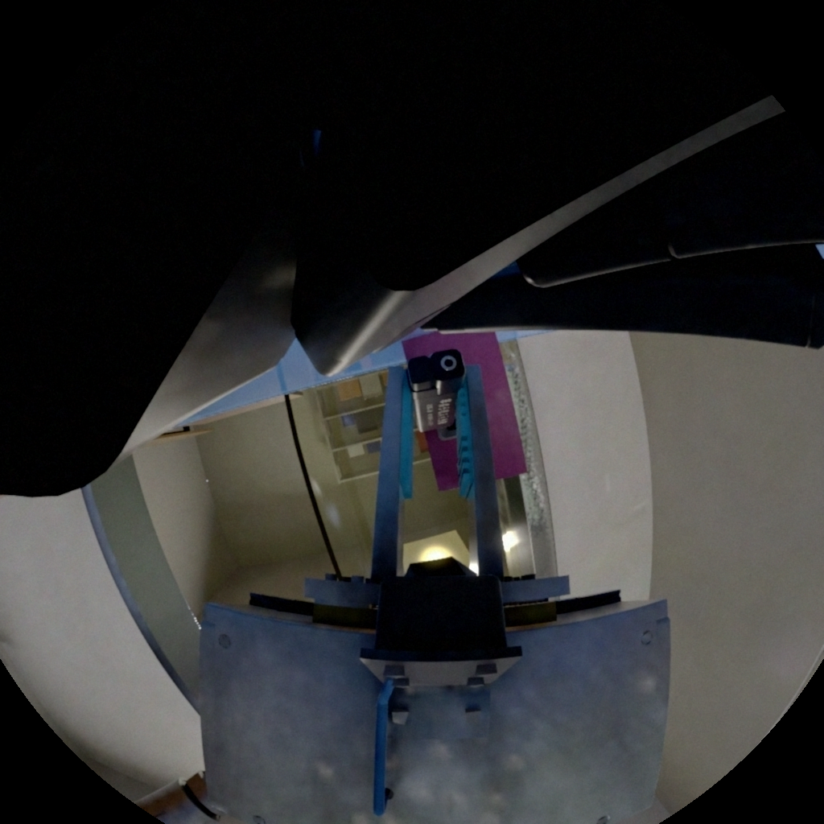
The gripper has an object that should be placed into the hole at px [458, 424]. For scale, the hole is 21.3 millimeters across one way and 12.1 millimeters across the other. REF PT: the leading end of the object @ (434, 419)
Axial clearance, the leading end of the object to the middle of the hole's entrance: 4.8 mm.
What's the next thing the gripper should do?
Swing the object's tail end 7 deg left and 20 deg toward the bottom of the picture, pivoting on its leading end. Move the object 13 mm right and 3 mm toward the bottom of the picture. Then push it straight in.
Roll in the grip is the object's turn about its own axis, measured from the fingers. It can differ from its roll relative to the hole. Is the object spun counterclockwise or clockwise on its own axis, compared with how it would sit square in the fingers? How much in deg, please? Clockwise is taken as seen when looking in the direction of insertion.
counterclockwise, 10 deg
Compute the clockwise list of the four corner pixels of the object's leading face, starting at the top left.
(415, 414), (450, 407), (454, 425), (418, 432)
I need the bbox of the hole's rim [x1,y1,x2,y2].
[437, 410, 478, 438]
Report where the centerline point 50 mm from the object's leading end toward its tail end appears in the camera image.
(434, 391)
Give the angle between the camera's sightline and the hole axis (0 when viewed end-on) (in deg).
8 deg
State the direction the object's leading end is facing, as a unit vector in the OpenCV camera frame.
[0.06, 0.26, 0.96]
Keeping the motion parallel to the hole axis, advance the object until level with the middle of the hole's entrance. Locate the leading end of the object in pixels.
(435, 418)
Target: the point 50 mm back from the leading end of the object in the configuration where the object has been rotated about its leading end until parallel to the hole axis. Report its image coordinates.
(419, 433)
